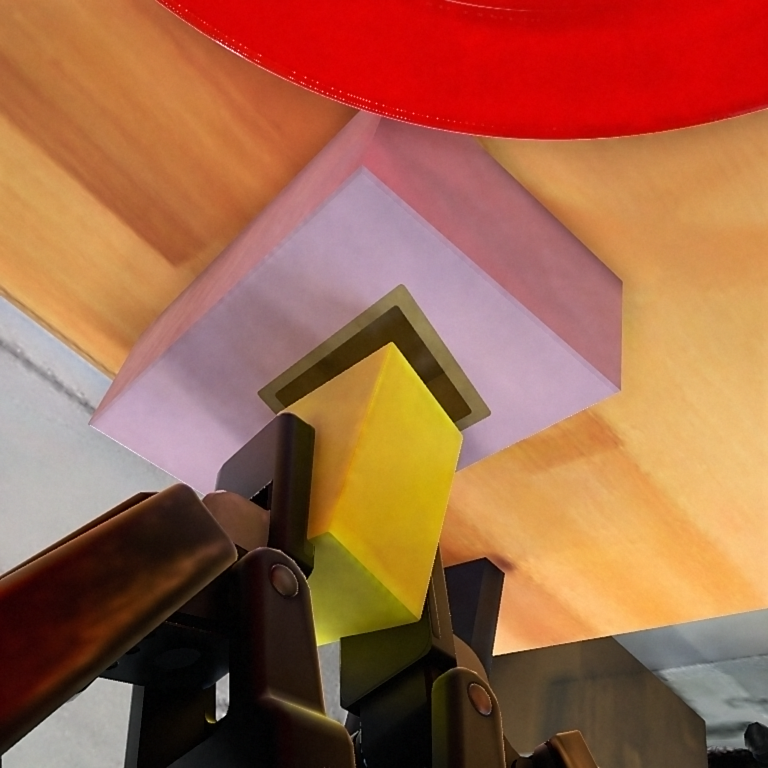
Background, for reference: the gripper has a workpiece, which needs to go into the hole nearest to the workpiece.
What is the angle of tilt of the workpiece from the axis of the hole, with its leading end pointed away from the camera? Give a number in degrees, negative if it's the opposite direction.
-4
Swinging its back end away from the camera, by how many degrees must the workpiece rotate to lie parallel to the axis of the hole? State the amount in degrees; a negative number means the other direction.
-4
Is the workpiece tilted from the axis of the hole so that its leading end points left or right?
Right
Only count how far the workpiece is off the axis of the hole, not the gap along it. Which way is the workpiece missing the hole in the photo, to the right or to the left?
It's missing it to the right.
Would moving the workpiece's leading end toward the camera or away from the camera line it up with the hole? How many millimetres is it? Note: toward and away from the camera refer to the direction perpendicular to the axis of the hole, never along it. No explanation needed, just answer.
Toward, 0.6 mm
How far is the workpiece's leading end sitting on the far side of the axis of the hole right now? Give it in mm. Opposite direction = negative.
0.6
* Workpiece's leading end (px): (367, 424)
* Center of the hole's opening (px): (370, 403)
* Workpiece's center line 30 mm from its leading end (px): (325, 553)
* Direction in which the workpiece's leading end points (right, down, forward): [0.25, -0.75, 0.61]
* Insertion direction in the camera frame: [0.20, -0.72, 0.66]
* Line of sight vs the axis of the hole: 50°
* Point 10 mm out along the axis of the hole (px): (359, 440)
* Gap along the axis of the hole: 5.0 mm
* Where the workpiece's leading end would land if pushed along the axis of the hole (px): (373, 405)
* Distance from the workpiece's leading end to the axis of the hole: 0.9 mm
